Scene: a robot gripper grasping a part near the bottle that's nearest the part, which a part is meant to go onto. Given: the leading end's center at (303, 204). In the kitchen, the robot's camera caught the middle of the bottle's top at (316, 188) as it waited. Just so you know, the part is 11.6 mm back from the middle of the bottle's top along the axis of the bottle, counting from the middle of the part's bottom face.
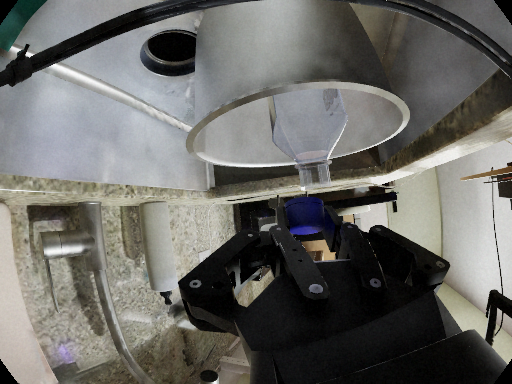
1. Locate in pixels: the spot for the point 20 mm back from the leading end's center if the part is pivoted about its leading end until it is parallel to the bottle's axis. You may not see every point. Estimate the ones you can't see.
(306, 229)
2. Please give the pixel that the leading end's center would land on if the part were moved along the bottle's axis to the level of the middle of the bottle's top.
(302, 190)
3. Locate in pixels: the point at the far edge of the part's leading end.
(304, 210)
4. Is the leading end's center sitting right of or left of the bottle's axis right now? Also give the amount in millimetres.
left, 12.1 mm
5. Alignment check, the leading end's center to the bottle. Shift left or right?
right
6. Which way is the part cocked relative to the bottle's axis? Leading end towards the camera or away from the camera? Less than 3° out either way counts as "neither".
away
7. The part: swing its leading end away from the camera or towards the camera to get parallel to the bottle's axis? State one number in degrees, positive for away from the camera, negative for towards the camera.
-21
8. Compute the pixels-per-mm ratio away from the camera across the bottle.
0.1
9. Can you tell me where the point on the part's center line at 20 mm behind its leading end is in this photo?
(305, 228)
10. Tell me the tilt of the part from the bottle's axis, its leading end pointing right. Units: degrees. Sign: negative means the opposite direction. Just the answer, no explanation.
+1
